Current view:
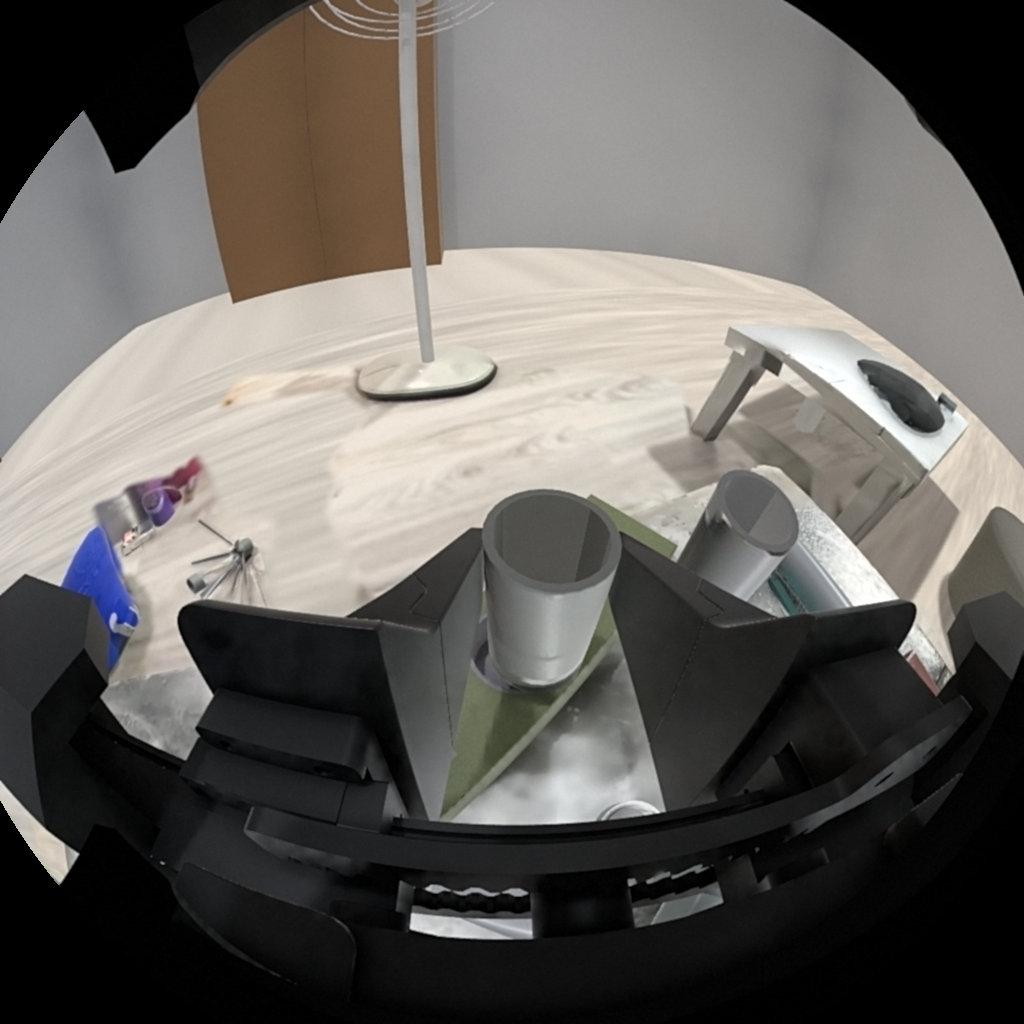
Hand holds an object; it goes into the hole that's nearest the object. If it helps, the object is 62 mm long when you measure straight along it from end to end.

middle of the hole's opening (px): (515, 647)
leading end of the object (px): (535, 650)
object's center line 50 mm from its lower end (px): (547, 566)
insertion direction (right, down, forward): [-0.01, 0.68, 0.73]
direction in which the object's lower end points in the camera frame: [-0.02, 0.71, 0.70]
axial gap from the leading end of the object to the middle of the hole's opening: 10 mm
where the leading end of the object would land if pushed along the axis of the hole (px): (534, 661)
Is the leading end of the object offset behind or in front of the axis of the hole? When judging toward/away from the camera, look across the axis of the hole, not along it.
in front
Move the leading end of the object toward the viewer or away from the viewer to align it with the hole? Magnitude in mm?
away, 5 mm
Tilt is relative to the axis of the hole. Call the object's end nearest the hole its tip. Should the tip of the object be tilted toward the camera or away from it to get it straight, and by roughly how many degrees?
Away from the camera, 2°
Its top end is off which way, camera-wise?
Away from the camera.
